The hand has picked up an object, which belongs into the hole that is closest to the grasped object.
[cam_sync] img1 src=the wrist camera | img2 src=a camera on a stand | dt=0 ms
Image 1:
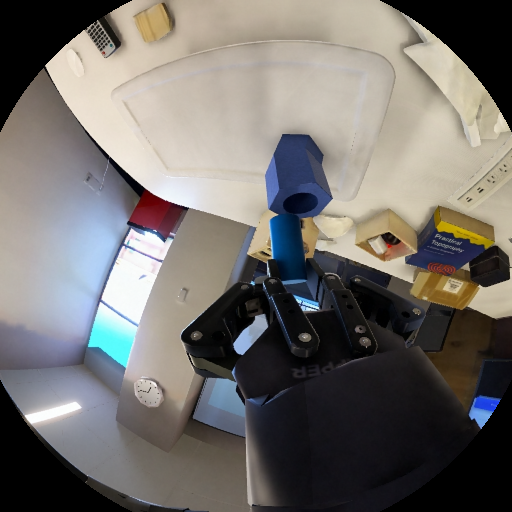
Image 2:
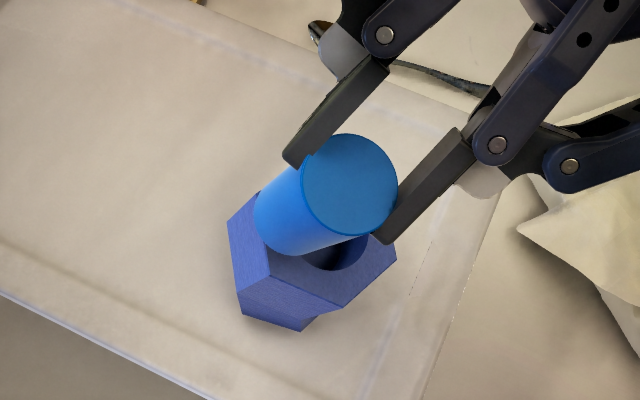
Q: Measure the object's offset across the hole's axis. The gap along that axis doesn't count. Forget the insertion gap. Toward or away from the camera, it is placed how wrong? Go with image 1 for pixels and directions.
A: Too far away from the camera
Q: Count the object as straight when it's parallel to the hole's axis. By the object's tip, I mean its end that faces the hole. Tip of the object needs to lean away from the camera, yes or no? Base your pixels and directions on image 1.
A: Yes
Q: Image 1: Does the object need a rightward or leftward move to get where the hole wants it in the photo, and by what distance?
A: Rightward, 18 mm
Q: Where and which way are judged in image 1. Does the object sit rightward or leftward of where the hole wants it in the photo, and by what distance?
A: Leftward, 18 mm
